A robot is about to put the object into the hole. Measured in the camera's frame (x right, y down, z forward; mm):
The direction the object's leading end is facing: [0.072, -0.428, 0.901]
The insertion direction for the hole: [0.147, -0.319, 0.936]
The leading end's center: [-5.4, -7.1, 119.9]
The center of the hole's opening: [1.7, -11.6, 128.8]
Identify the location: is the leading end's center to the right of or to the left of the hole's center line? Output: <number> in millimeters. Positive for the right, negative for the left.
-6
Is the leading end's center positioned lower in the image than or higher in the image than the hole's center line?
Lower
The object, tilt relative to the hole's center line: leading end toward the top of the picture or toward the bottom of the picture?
Up
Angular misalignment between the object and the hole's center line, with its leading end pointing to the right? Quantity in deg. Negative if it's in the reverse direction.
-4
